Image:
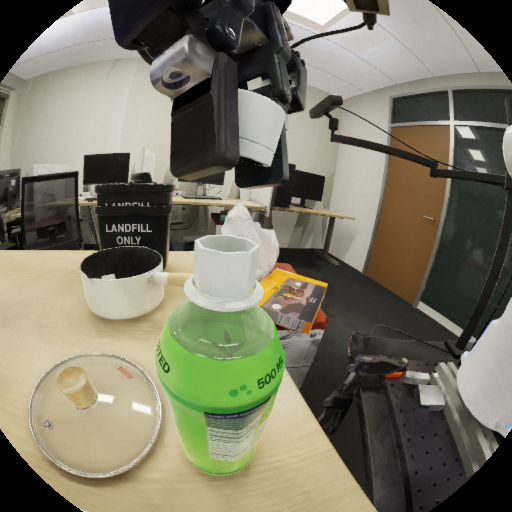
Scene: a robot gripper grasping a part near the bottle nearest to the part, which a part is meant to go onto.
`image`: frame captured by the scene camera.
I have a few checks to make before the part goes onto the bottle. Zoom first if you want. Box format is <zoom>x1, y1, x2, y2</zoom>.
<zoom>120, 60, 360, 300</zoom>
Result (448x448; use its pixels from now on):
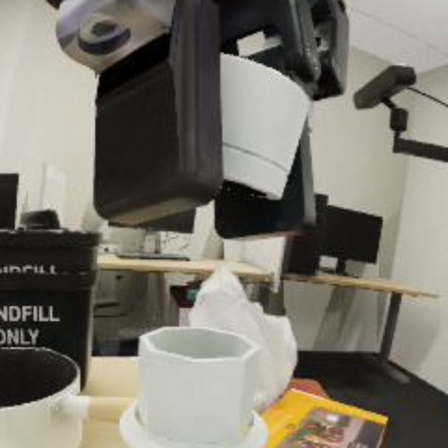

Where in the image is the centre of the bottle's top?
(199, 341)

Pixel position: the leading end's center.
(204, 179)

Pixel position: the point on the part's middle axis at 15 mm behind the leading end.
(226, 107)

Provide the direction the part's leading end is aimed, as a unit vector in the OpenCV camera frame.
[-0.28, 0.90, 0.33]

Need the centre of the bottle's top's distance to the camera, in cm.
8.0 cm

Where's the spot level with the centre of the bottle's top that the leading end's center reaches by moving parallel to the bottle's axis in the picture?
(187, 340)

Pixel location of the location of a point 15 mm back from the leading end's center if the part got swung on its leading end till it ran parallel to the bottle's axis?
(214, 106)

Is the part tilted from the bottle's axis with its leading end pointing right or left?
left

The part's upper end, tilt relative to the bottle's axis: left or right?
right

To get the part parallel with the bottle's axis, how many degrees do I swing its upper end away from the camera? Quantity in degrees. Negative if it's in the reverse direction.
2
